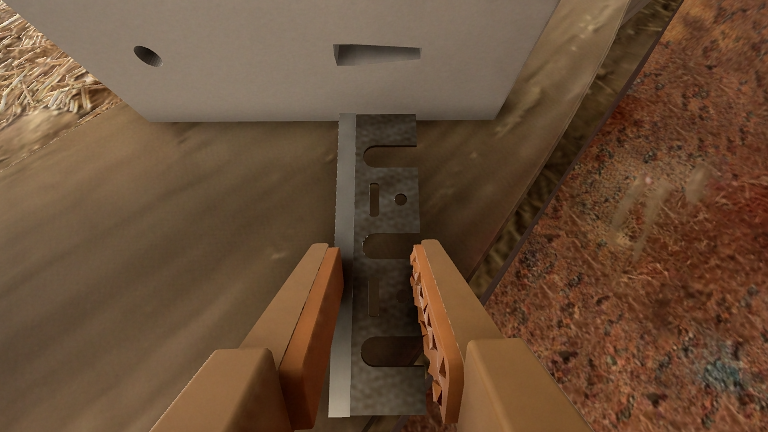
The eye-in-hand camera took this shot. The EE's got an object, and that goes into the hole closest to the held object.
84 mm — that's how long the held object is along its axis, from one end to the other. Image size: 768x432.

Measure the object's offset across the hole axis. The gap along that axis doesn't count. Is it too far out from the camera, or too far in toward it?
Too far out from the camera, 4 mm.
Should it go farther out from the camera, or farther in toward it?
Farther in toward the camera, 4 mm.
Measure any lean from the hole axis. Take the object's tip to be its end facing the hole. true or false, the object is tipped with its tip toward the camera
true
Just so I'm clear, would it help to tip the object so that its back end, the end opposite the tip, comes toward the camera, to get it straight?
Yes
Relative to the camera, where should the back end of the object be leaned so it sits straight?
Toward the camera
